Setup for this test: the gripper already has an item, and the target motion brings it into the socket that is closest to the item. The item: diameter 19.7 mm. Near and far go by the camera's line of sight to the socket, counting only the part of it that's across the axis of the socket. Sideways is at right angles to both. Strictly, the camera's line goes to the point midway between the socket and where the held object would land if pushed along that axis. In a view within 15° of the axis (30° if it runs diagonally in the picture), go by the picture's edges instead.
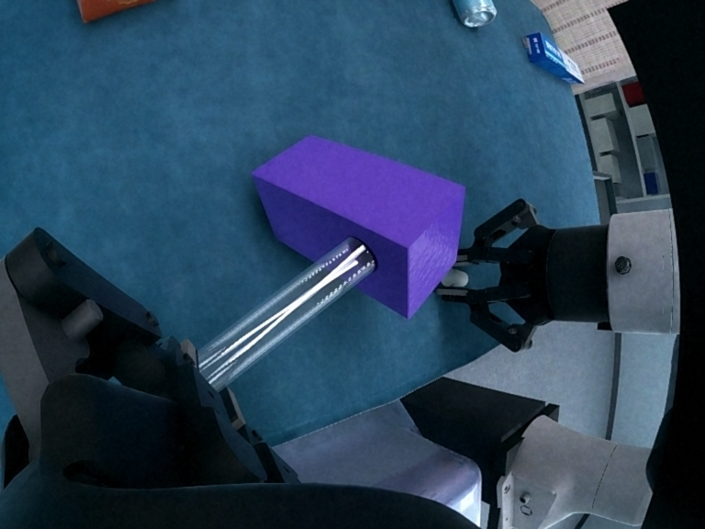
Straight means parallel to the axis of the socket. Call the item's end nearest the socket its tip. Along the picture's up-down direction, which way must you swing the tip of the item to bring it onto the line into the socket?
Upward

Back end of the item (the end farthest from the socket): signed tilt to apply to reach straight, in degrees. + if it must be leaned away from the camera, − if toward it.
-5°

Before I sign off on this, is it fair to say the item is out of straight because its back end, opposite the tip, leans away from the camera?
Yes

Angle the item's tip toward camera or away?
away

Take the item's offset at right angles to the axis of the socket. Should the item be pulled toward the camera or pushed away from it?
pushed
